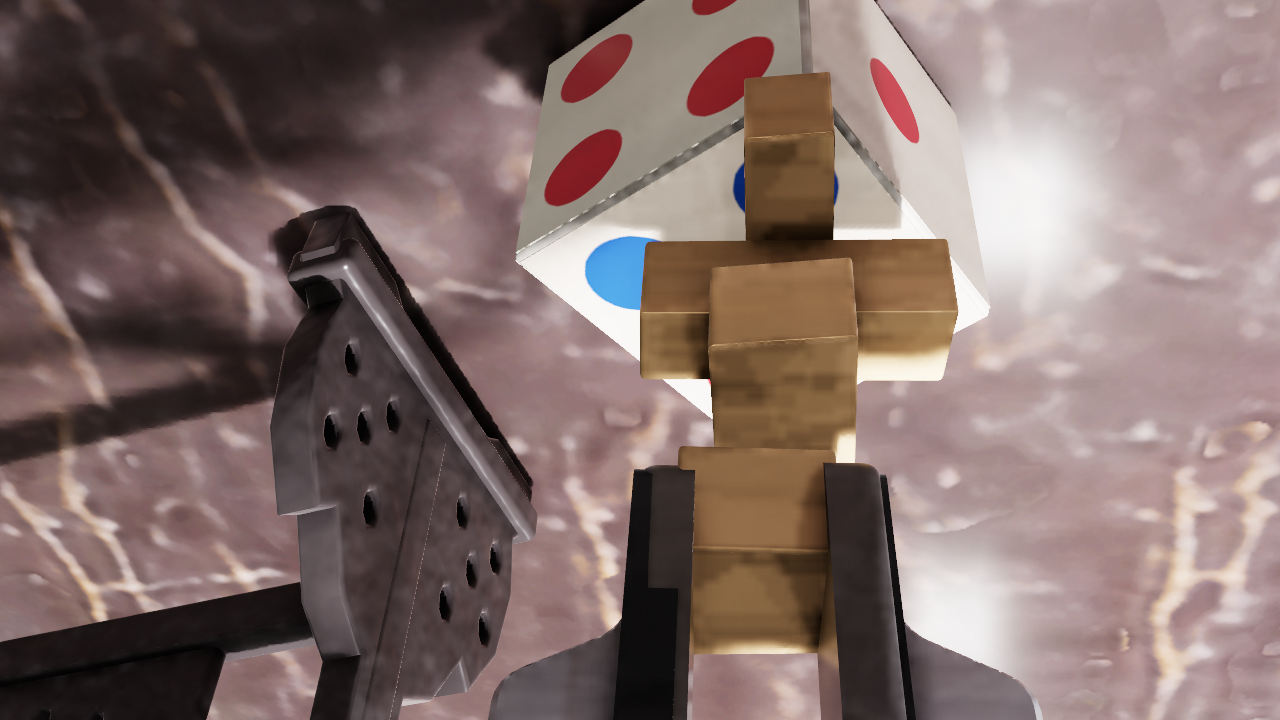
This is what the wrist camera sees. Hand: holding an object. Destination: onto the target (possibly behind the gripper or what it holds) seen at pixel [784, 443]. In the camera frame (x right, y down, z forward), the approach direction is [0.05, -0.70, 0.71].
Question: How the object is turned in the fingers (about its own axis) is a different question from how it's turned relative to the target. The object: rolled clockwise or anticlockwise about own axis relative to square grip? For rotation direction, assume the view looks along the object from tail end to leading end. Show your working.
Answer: Across its leading end, its midline runs from (684, 501) to (834, 498)
Square in the fingers, that would run from (684, 498) to (834, 500)
So it's rolled about 3° anticlockwise
Answer: Anticlockwise
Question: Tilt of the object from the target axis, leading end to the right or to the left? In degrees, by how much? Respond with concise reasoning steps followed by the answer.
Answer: Leading end at (759, 499)
10 mm back along its center line: (760, 568)
If it were straight, that would be at (759, 568)
The difference has a component of 0.8 px to the right
At about 8.93 px/mm, that's 0.8 / 8.93 = 0.1 mm
Its tail end leans asin(0.1 / 10) = 1° that way, so its leading end points to the left
Answer: 1° left
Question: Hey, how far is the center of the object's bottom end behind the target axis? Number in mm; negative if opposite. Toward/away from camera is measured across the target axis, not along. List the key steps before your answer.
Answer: Leading end at (759, 499), target at (784, 443)
Gap along the axis ≈ 13.6 mm
Pushed straight on, it lands at (758, 415)
Its miss has a component of 29.0 px toward the viewer
Scale that way ≈ 5.41 px/mm
Offset = 29.0 / 5.41 = 5.4 mm
Answer: -5.4
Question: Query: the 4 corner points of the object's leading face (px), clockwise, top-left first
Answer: (678, 444), (835, 440), (833, 551), (689, 554)
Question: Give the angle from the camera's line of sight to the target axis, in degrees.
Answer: 48
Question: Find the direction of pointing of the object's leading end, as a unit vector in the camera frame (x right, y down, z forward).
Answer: [0.04, -0.71, 0.71]
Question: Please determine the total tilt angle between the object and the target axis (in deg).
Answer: 1
